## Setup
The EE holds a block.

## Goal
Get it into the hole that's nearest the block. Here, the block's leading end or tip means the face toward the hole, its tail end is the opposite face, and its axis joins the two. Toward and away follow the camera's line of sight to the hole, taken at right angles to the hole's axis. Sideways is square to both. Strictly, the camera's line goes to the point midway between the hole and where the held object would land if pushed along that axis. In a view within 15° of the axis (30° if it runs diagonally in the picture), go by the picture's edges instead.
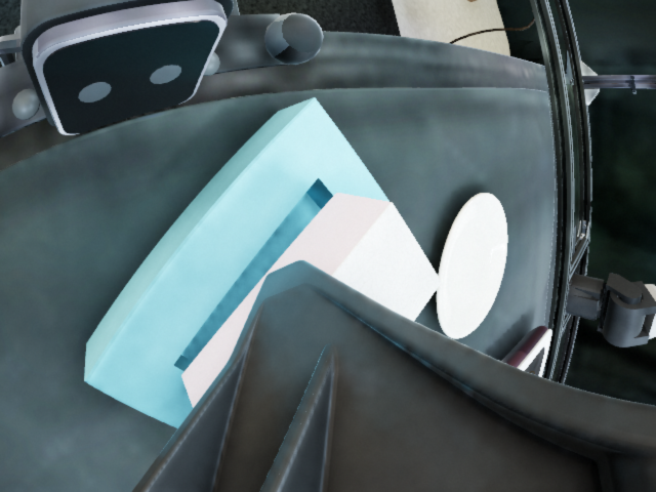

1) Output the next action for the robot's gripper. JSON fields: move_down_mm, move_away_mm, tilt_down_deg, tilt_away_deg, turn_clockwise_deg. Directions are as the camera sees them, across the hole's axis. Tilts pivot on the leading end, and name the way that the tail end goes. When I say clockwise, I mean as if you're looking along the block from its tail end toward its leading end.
{"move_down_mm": -2.2, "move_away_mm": -2.1, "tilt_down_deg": -5, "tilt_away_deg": 0, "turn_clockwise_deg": -1}

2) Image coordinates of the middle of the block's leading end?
(295,315)

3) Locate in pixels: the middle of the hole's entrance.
(286,301)

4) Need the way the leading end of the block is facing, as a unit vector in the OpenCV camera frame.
[-0.54, -0.23, 0.81]

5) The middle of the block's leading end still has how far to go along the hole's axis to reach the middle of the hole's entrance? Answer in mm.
5.2 mm

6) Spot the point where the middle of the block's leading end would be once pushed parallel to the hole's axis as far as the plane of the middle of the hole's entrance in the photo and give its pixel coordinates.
(287,309)

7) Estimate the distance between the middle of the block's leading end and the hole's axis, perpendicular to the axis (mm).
3.0 mm
